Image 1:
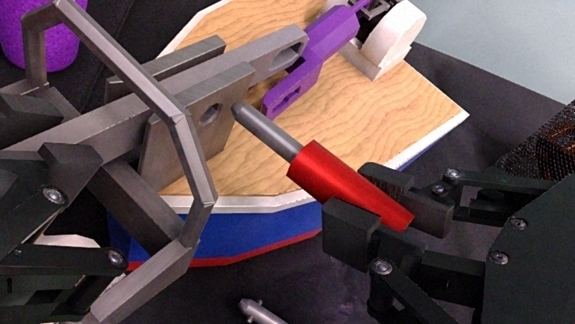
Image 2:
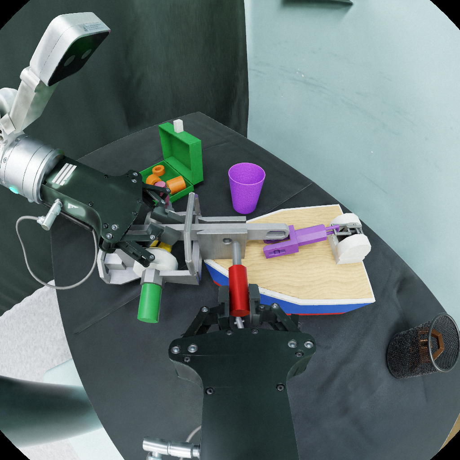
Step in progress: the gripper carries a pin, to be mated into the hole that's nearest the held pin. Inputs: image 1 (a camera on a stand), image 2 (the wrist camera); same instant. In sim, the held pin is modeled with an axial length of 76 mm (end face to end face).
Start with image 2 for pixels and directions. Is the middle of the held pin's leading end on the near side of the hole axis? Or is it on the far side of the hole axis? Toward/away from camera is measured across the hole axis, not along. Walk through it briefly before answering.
Image 2: leading end at (235,241), hole at (227,241)
Image 1: leading end at (234,105), hole at (210,114)
Let g be the gap along the axis, d the offset away from image 2's camera, and s the offset to the right in image 2
s ≈ 8.6 mm
In image 2 it looks 1.0 mm out along the axis: 0.83 g + 0.56 d - 0.01 s = 1.0
In image 1 it looks -8.3 mm across the axis (down is positive): 0.6 d - 0.8 s = -8.3
Solving: g = 2.9 mm, d = -2.4 mm
So: near side

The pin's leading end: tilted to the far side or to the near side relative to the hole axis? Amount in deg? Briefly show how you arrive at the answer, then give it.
If it were straight, the pin would be seen about 56° from end-on
It's seen about 49° from end-on
Its back end leans 56 - 49 = 7° to the near side, so its leading end points to the far side
So: far side, 7°

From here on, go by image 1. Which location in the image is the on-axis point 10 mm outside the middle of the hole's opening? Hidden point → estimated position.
(229,132)

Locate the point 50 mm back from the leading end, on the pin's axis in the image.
(338,187)

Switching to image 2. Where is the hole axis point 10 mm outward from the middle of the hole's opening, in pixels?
(227,249)

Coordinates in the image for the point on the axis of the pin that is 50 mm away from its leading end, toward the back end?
(238,285)

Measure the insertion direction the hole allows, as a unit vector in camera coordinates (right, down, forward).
[-0.02, -0.80, 0.60]

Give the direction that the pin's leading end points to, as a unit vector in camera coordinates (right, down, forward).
[-0.03, -0.71, 0.70]

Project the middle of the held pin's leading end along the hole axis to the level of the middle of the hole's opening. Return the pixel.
(235,239)

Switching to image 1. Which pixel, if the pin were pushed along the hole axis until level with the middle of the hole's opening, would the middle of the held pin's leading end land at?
(228,100)

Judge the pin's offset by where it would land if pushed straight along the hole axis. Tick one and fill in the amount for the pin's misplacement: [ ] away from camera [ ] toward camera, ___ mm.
Away from camera, 3.5 mm

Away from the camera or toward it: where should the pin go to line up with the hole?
Toward it
